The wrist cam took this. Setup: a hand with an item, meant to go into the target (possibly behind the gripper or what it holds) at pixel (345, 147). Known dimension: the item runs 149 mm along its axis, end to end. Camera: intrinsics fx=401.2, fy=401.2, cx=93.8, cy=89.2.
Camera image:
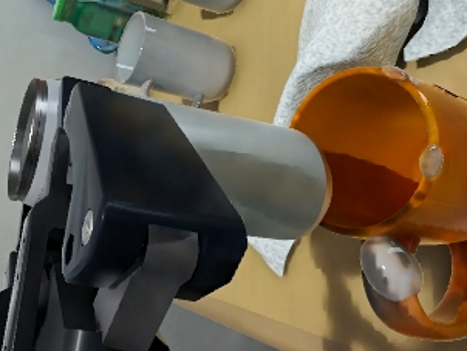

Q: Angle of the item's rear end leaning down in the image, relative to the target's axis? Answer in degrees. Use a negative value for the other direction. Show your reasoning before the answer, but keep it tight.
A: Leading end at [296, 184]
50 mm back along its center line: [216, 171]
If it were straight, that would be at [215, 168]
The difference has a component of 2.3 px down in the image
At about 2.0 px/mm, that's 2.3 / 2.0 = 1.2 mm
Its rear end leans asin(1.2 / 50) = 1° that way, so its leading end points up in the image
Answer: 1

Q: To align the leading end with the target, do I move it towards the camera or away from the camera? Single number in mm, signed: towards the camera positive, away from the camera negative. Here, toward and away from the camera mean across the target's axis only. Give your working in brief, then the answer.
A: Leading end at [296, 184], target at [345, 147]
Gap along the axis ≈ 11.1 mm
Pushed straight in, it lands at [312, 188]
Its miss has a component of 24.6 px away from the camera
Scale that way ≈ 1.6 px/mm
Offset = 24.6 / 1.6 = 15.4 mm
Answer: 15.4

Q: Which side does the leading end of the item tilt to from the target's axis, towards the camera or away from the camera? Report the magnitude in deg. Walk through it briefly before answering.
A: If it were straight, the item would be seen about 47° from end-on
It's seen about 46° from end-on
Its rear end leans 47 - 46 = 1° towards the camera, so its leading end points away from the camera
Answer: Away, 1°

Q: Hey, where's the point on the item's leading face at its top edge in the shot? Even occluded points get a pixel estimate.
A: [303, 141]

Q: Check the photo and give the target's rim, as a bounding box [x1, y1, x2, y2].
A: [287, 72, 427, 228]

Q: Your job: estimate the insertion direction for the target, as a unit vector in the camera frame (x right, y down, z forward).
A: [0.94, 0.23, 0.25]

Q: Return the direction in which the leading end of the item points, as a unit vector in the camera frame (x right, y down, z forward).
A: [0.94, 0.20, 0.28]
